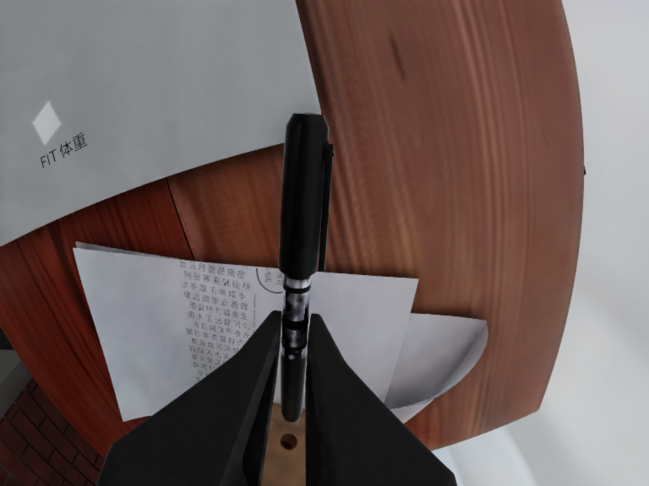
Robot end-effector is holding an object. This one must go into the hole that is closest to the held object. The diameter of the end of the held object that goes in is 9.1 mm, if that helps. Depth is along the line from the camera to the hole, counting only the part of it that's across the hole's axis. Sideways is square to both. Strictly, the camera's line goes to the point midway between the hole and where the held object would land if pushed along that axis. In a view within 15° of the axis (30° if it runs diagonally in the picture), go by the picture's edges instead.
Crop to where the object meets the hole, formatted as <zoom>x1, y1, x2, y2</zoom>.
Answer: <zoom>240, 380, 340, 480</zoom>
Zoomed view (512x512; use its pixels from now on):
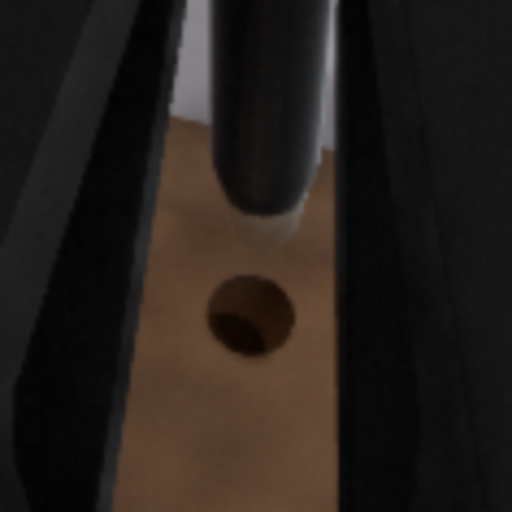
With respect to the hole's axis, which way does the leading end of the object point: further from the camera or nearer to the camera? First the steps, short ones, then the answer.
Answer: Leading end at x=262, y=264
30 mm back along its center line: x=266, y=87
If it were straight, that would be at x=325, y=170
The difference has a component of 45.4 px further from the camera
At about 10.6 px/mm, that's 45.4 / 10.6 = 4.3 mm
Its tail end leans asin(4.3 / 30) = 8° that way, so its leading end points nearer to the camera
So: nearer
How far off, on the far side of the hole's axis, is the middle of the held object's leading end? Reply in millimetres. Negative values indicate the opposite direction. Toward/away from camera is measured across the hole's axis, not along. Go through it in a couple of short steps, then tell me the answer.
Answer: Leading end at x=262, y=264, hole at x=250, y=315
Gap along the axis ≈ 22.1 mm
Pushed straight in, it lands at x=227, y=314
Its miss has a component of 12.1 px nearer to the camera
Scale that way ≈ 8.28 px/mm
Offset = 12.1 / 8.28 = 1.5 mm
So: -1.5
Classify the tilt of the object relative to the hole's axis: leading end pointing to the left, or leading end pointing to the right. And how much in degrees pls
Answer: 16° right
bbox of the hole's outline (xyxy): [206, 275, 294, 355]
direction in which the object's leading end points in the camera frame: [-0.09, 0.91, 0.41]
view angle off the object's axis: 31°
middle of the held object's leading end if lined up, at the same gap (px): x=288, y=264
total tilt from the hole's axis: 18°
